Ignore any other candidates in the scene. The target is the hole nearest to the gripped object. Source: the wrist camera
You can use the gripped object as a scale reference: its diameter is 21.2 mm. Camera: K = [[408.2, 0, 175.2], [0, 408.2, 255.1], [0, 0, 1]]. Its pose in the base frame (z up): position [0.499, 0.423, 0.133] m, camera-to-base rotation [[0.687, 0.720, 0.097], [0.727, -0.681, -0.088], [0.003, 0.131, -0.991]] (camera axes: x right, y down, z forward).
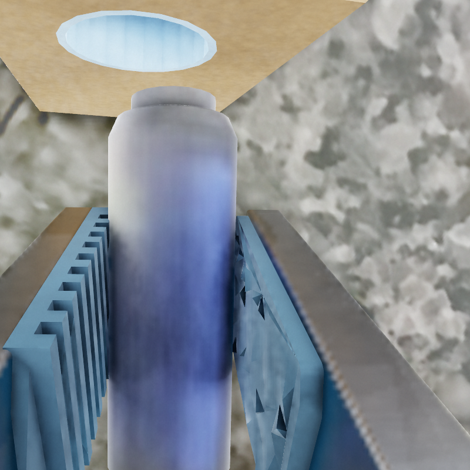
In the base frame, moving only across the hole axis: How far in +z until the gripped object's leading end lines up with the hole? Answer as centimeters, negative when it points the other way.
0.03
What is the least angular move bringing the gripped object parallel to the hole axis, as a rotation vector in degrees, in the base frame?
[3, 2, -2]
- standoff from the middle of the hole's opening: 0.80 cm
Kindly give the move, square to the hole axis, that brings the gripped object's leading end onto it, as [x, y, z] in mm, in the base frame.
[-4.3, -4.2, 0.3]
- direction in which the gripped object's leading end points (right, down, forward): [0.01, -1.00, -0.07]
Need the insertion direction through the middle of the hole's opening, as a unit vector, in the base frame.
[-0.70, 0.72, 0.00]
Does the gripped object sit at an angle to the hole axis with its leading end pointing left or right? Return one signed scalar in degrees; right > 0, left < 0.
-1
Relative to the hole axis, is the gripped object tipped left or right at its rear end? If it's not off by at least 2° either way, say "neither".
neither
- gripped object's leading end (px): [173, 100]
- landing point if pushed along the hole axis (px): [175, 49]
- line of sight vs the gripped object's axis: 73°
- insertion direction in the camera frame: [0.04, -0.99, -0.13]
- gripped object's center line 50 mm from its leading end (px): [169, 395]
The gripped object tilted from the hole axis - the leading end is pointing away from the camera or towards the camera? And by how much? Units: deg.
away, 4°
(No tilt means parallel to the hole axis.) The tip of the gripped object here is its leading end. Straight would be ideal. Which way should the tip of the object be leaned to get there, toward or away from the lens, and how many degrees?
Toward the lens, 4°
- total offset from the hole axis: 0.61 cm
